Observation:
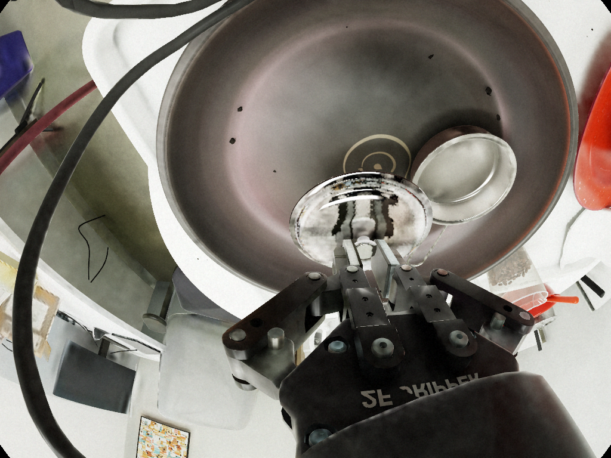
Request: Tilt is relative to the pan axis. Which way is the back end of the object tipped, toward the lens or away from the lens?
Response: Toward the lens
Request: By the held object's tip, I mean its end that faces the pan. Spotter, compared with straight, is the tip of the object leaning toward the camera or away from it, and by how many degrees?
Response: Away from the camera, 2°
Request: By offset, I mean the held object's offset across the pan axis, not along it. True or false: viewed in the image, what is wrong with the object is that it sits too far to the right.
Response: False
